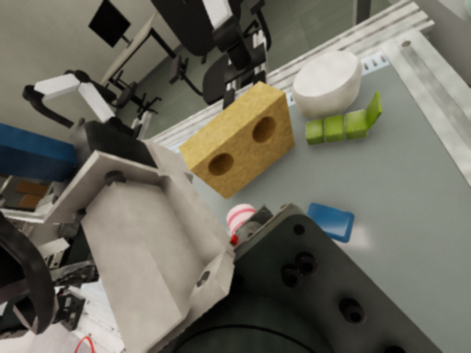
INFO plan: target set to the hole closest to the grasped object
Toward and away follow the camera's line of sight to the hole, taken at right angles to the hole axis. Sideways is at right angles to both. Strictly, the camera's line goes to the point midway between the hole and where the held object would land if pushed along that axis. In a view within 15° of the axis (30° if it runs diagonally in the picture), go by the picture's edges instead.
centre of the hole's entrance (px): (221,164)
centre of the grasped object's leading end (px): (240,214)
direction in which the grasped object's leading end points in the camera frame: [-0.31, -0.52, 0.79]
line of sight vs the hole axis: 45°
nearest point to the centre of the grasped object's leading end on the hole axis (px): (250,205)
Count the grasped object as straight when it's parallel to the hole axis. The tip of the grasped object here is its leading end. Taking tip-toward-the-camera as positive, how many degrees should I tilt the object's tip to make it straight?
14 degrees
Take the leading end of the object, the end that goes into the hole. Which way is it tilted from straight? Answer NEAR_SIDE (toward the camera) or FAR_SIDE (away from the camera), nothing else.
FAR_SIDE
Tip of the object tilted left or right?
Right
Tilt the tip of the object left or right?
Left
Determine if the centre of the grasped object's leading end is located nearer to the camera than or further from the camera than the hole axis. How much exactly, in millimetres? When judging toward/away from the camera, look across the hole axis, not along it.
2.8 mm further
